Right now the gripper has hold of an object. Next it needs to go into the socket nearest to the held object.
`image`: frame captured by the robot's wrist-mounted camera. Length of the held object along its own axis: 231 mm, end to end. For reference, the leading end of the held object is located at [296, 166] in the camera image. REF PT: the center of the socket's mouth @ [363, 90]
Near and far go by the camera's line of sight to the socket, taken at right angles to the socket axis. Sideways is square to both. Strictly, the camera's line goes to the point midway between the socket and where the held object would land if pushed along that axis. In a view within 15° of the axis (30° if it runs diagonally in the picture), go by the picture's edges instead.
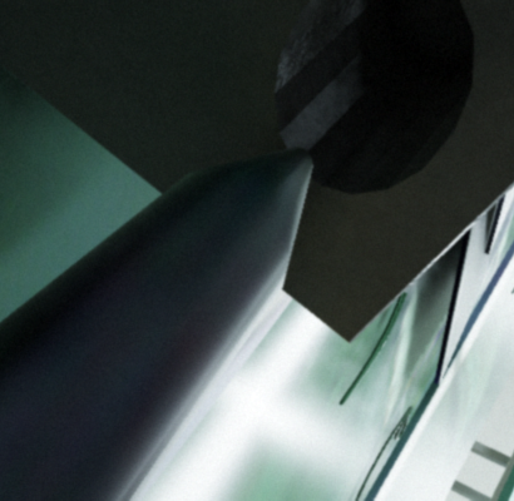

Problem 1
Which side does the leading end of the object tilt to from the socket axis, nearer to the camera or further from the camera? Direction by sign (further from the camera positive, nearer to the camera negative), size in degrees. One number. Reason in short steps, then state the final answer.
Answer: If it were straight, the object would be seen about 47° from end-on
It's seen about 48° from end-on
Its rear end leans 48 - 47 = 1° further from the camera, so its leading end points nearer to the camera
So: -1
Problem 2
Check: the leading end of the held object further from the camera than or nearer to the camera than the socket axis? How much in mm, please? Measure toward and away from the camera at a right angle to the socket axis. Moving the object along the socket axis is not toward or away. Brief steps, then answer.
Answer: Leading end at [296, 166], socket at [363, 90]
Gap along the axis ≈ 5.3 mm
Pushed straight in, it lands at [314, 147]
Its miss has a component of 75.3 px further from the camera
Scale that way ≈ 5.38 px/mm
Offset = 75.3 / 5.38 = 14.0 mm
So: further, 14.0 mm
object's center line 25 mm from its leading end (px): [197, 274]
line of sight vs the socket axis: 40°
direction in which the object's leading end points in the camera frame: [0.59, -0.61, 0.53]
